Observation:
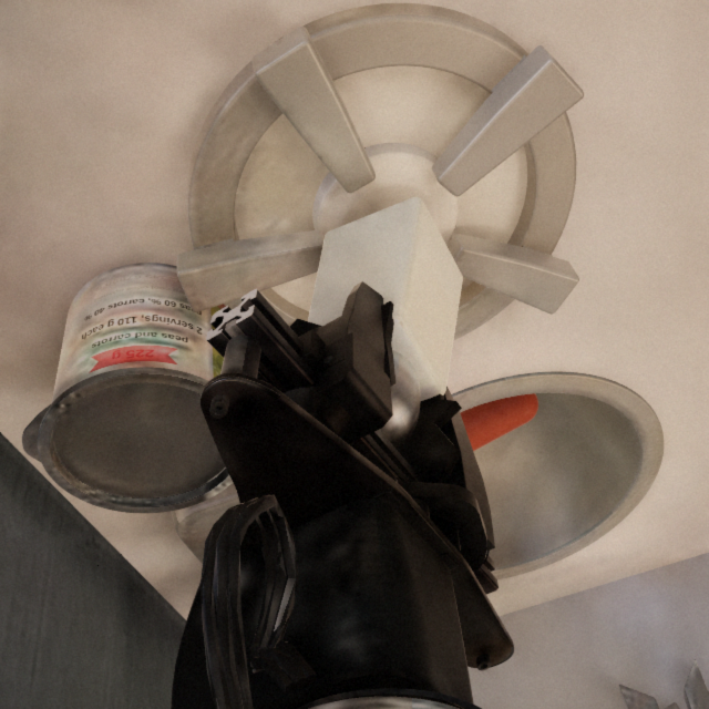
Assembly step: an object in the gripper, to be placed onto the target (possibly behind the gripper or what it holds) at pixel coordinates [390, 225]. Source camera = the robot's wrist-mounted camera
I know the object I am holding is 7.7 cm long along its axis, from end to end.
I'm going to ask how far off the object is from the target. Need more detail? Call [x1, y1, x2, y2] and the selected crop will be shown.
[280, 120, 480, 320]
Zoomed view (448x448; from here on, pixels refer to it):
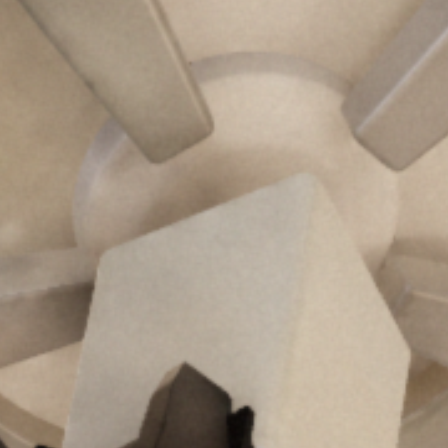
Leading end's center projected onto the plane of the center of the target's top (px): [231, 234]
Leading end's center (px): [256, 306]
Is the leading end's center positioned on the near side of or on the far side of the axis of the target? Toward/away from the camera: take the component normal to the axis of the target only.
Near side
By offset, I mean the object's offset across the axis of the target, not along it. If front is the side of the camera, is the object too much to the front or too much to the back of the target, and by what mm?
Too much to the front, 1.4 mm.
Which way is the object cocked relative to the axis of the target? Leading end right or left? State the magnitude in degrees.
Right, 15.9 degrees
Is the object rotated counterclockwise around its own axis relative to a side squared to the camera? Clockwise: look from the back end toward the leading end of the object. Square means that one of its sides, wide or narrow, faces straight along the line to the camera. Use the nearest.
Yes
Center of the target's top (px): [248, 236]
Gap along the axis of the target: 18.7 mm
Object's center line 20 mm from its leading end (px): [241, 391]
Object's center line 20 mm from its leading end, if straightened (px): [287, 392]
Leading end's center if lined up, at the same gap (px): [274, 308]
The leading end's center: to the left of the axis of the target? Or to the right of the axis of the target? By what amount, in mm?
Left, 2.2 mm
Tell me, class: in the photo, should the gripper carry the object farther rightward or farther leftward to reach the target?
It should carry it farther rightward.
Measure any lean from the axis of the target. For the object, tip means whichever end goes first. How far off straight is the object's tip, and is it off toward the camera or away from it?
6.4°, away from the camera
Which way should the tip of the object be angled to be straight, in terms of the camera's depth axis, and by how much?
Toward the camera, 6.4°
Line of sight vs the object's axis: 34.0 degrees
